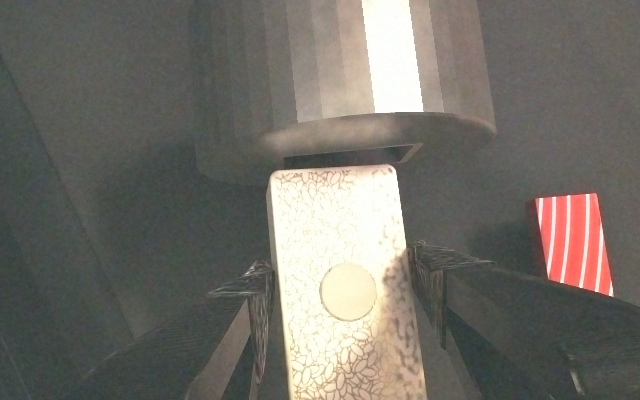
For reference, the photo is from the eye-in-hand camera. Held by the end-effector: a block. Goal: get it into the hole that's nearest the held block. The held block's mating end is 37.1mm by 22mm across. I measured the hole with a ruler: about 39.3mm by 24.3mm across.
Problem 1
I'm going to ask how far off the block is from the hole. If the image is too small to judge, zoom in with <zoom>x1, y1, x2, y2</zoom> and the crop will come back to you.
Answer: <zoom>140, 50, 490, 400</zoom>
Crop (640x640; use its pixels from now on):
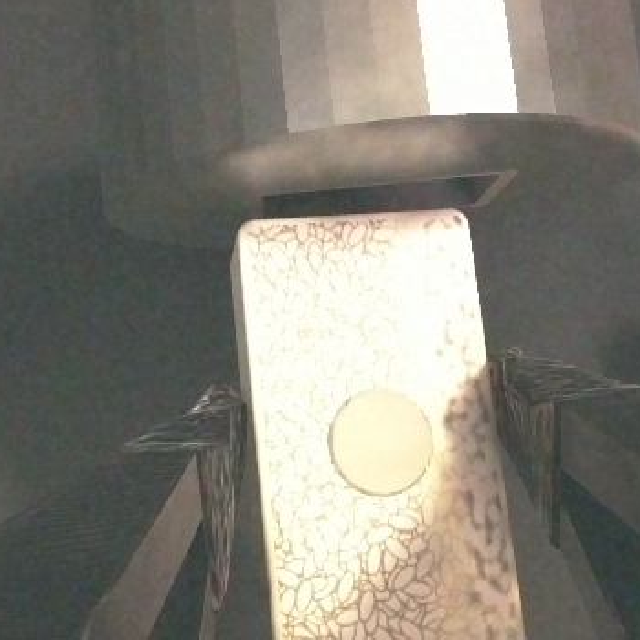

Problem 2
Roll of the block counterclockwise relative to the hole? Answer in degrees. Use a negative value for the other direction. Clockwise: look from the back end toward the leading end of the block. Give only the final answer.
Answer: -7

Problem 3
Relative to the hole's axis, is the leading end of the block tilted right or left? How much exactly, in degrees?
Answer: 0°

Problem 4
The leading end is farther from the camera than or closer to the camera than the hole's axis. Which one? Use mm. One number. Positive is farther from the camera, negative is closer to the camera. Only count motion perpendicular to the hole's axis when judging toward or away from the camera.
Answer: -5.5

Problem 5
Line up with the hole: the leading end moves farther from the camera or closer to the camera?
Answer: farther

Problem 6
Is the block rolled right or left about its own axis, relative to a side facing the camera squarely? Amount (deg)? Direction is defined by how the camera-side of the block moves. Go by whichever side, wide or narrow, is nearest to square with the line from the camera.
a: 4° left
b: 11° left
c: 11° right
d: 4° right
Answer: c

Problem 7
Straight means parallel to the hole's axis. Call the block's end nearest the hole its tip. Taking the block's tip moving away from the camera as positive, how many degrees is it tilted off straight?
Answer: 5°

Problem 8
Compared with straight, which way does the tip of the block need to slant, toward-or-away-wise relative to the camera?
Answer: Toward the camera

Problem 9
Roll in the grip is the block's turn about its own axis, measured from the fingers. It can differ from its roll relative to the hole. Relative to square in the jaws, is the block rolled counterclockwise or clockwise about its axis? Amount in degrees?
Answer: 9° clockwise

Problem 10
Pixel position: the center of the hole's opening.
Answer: (375, 200)

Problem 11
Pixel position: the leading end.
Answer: (342, 231)

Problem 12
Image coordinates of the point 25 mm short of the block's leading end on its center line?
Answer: (359, 379)

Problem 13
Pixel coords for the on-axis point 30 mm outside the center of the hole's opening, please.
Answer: (394, 373)

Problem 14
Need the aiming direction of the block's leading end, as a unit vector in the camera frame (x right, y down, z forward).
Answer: [-0.10, -0.97, 0.22]

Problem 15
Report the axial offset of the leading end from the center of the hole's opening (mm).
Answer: 5.7

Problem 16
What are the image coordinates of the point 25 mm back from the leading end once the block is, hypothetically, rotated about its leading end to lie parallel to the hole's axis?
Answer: (358, 380)

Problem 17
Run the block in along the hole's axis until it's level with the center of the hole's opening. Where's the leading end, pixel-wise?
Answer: (339, 198)

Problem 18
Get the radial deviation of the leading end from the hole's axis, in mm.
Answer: 8.2
